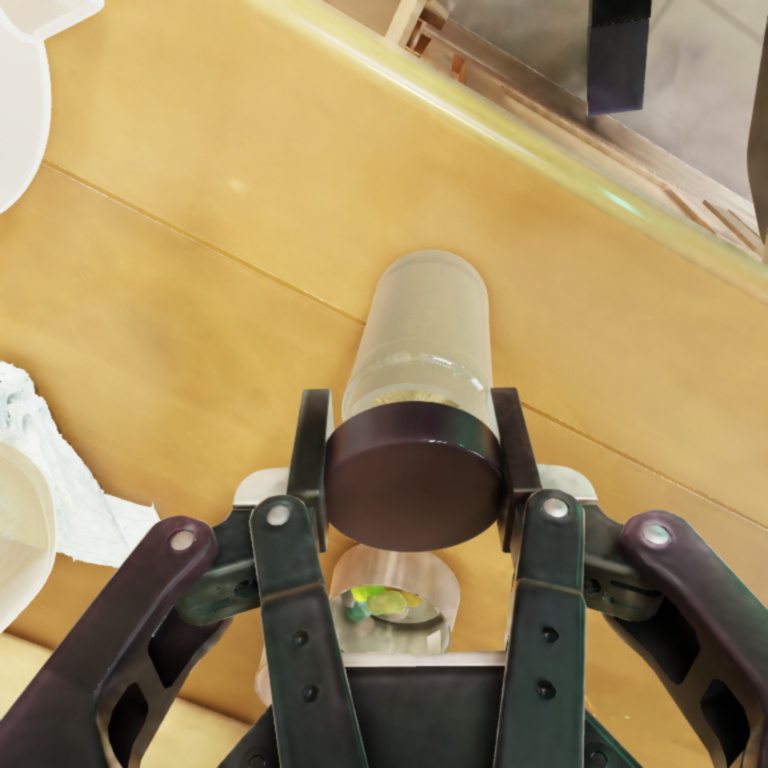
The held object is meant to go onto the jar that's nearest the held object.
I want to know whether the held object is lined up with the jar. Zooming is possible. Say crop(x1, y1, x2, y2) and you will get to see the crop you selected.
crop(280, 310, 580, 610)
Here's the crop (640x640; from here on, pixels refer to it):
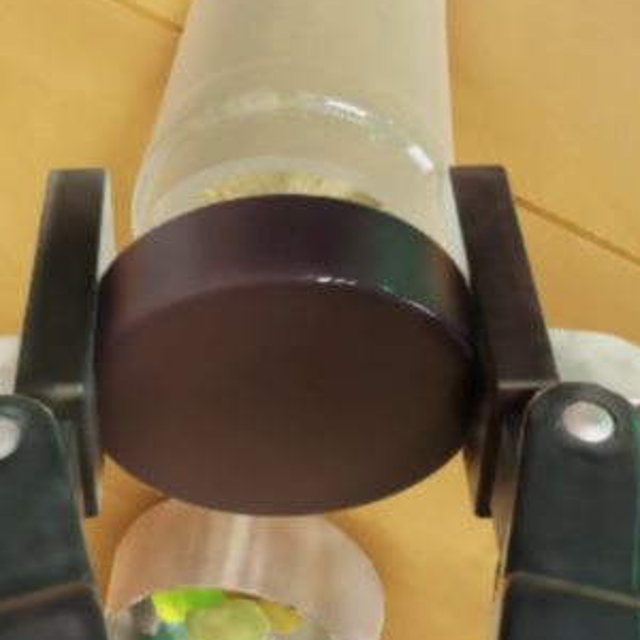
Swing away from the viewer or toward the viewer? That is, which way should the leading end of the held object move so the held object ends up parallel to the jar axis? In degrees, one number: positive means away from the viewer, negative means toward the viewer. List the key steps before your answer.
If it were straight, the held object would be seen about 40° from end-on
It's seen about 51° from end-on
Its tail end leans 51 - 40 = 11° away from the viewer, so its leading end points toward the viewer
Final answer: 11
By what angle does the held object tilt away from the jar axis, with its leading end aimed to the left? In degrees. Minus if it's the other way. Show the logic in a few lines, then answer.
Leading end at [280, 326]
10 mm back along its center line: [283, 397]
If it were straight, that would be at [273, 385]
The difference has a component of 11.0 px to the right
At about 9.12 px/mm, that's 11.0 / 9.12 = 1.2 mm
Its tail end leans asin(1.2 / 10) = 7° that way, so its leading end points to the left
Final answer: 7
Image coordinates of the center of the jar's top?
[286, 290]
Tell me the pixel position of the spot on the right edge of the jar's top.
[447, 309]
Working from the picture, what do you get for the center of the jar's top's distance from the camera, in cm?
16.1 cm
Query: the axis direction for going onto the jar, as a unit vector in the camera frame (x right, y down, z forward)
[0.11, -0.54, 0.83]
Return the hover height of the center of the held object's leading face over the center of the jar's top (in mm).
6.9 mm
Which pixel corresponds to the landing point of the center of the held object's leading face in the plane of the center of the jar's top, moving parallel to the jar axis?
[284, 289]
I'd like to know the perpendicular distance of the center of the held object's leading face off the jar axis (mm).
0.2 mm
